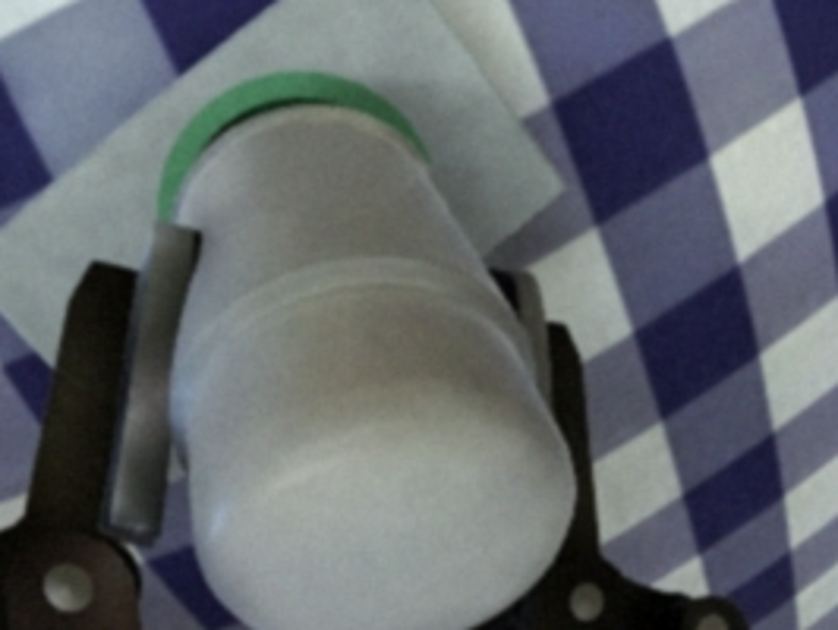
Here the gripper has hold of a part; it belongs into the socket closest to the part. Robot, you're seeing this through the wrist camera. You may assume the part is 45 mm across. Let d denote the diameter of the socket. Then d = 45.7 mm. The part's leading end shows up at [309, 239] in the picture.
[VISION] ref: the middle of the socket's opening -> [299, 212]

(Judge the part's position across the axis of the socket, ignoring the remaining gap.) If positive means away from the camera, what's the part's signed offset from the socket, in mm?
-3.3 mm
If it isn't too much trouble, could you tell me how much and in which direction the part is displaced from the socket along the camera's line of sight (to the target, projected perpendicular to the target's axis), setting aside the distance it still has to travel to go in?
3.3 mm toward the camera
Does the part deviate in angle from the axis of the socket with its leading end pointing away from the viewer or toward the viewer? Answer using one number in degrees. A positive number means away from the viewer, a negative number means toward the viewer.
-6
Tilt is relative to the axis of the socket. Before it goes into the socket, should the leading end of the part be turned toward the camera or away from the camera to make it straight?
away
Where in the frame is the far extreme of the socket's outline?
[327, 313]
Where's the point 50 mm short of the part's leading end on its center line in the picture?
[362, 434]
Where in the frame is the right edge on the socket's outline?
[409, 182]
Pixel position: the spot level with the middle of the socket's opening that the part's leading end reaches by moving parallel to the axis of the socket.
[297, 196]
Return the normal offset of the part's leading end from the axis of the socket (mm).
3.3 mm
